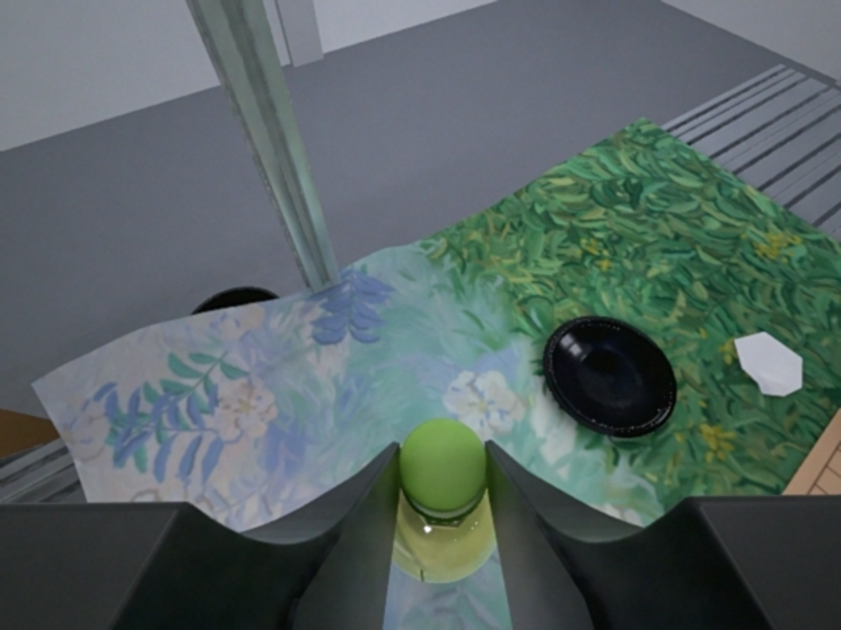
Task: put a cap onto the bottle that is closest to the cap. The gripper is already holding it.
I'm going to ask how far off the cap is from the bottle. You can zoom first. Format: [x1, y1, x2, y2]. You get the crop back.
[350, 380, 510, 540]
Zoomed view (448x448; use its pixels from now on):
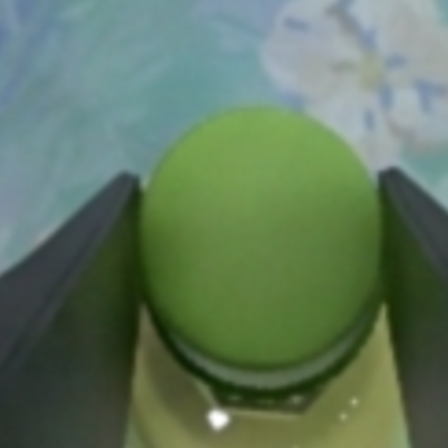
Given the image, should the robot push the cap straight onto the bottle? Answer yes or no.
No. Swing the cap's back end 4.4 degrees to the right, pivoting on its bottom. Shift the cap 4.9 mm toward the bottom of the picture. Then push it straight on.
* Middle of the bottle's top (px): (266, 303)
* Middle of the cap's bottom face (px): (262, 259)
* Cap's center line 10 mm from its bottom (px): (261, 245)
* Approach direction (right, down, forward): [-0.01, 0.51, 0.86]
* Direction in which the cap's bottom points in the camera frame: [0.07, 0.53, 0.85]
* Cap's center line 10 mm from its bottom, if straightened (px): (267, 246)
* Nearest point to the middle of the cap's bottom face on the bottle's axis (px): (267, 300)
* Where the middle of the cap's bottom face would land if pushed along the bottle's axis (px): (261, 263)
